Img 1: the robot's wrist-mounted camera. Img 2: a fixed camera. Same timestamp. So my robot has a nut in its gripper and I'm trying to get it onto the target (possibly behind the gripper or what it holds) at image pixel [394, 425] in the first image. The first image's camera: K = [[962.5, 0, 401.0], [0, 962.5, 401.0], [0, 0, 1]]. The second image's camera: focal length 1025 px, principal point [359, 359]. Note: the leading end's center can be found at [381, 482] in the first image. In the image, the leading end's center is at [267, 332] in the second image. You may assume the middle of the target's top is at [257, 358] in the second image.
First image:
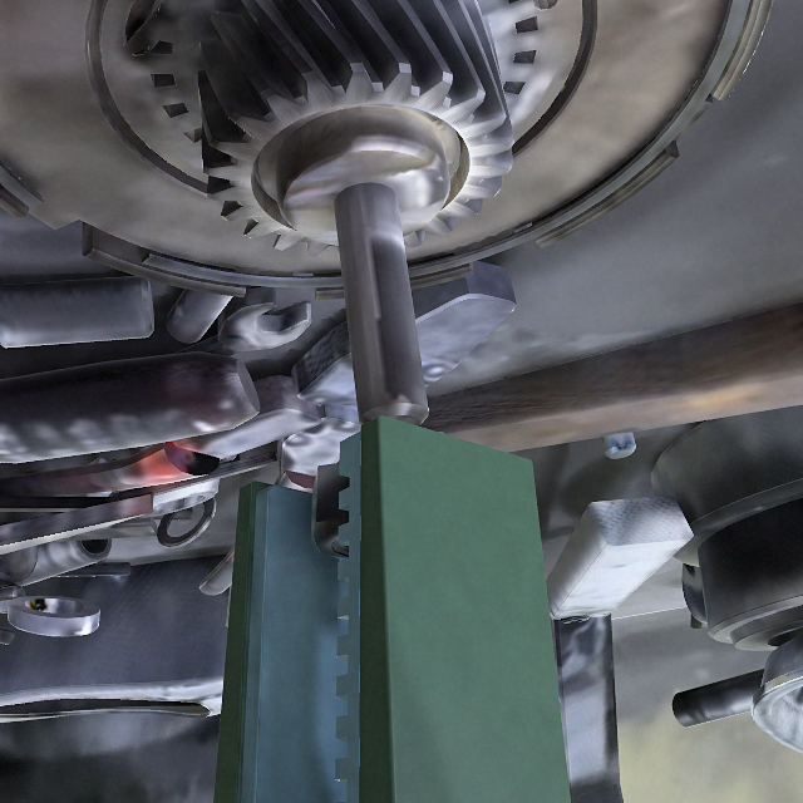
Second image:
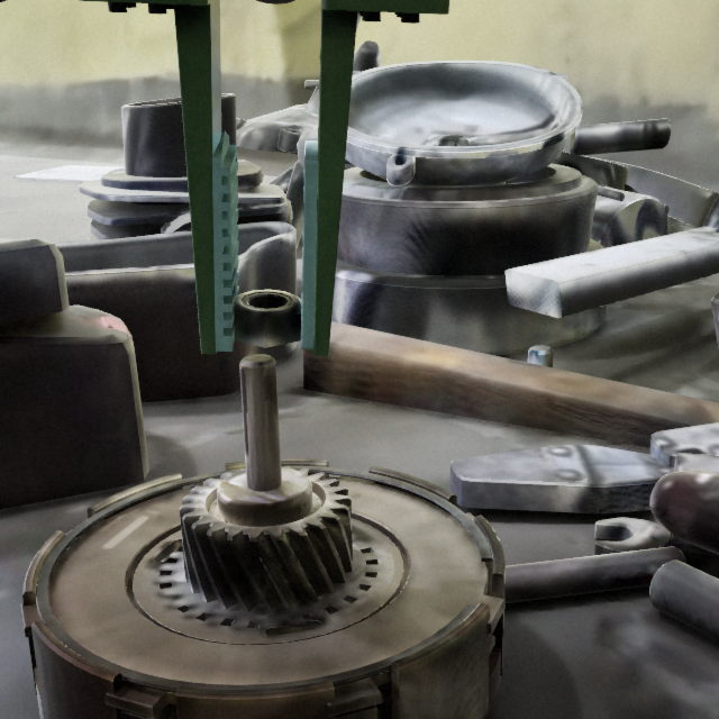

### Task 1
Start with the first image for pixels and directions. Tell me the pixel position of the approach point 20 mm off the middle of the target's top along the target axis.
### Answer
[414, 579]

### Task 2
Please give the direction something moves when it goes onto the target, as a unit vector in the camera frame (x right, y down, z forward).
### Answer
[-0.12, -0.91, 0.39]

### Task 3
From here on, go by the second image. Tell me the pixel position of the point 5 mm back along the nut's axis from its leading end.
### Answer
[267, 313]

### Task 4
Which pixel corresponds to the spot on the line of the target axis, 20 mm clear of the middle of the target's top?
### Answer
[253, 280]

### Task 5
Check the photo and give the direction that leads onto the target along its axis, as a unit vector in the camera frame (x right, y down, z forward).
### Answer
[0.02, 0.95, 0.30]

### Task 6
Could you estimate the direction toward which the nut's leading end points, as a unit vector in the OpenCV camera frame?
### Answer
[-0.04, 0.91, 0.41]

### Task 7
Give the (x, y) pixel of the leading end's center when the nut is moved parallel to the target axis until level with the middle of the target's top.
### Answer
[268, 359]

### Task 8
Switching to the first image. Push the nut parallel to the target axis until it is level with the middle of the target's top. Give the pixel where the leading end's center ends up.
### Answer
[375, 432]

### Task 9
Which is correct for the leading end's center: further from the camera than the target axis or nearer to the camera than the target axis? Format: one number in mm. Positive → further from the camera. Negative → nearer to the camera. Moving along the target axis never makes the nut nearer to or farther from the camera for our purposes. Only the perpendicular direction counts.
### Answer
1.4

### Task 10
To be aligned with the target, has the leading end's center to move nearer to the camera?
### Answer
yes

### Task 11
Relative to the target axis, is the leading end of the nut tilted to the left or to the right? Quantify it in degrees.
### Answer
right, 6.9°

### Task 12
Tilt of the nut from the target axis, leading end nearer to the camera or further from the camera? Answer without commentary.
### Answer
further

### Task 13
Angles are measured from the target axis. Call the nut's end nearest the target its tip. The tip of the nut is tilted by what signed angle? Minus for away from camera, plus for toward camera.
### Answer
-1.8°

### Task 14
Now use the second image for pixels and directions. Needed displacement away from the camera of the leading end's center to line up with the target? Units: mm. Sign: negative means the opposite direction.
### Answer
1.2

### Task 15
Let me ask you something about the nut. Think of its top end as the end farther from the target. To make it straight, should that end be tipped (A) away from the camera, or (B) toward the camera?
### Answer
A

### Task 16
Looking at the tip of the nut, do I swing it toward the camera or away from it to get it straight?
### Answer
Toward
